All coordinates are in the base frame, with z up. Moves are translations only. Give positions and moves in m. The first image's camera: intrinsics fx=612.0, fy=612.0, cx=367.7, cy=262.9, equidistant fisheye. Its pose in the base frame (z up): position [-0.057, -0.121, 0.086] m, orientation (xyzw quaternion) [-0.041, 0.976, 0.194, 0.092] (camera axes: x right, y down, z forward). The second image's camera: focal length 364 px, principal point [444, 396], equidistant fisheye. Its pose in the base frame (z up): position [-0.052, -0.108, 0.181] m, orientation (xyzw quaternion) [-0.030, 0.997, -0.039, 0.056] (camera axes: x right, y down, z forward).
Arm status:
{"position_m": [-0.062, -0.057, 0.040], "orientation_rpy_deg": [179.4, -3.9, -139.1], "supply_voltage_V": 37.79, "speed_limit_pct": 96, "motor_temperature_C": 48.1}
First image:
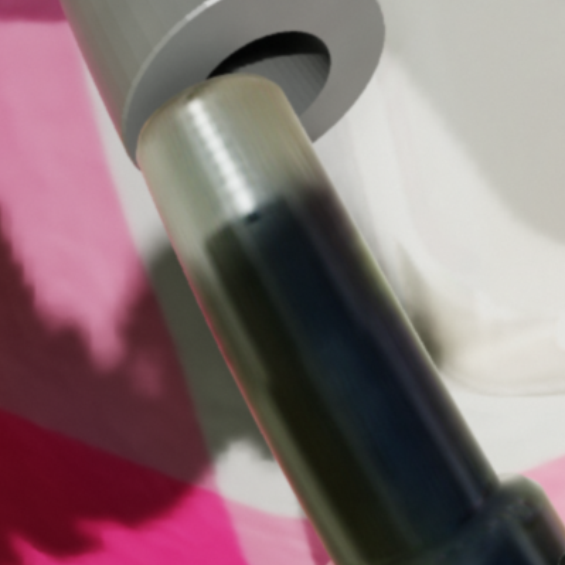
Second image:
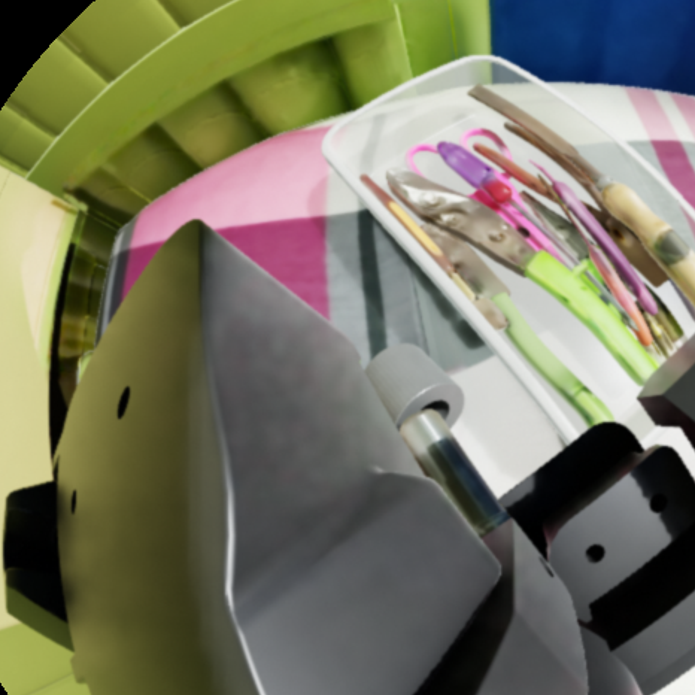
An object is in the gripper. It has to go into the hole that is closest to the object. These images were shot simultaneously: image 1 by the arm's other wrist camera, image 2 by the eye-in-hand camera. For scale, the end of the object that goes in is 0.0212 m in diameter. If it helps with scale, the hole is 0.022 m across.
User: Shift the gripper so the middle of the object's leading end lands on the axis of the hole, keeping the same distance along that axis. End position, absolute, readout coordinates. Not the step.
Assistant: [-0.068, -0.058, 0.032]
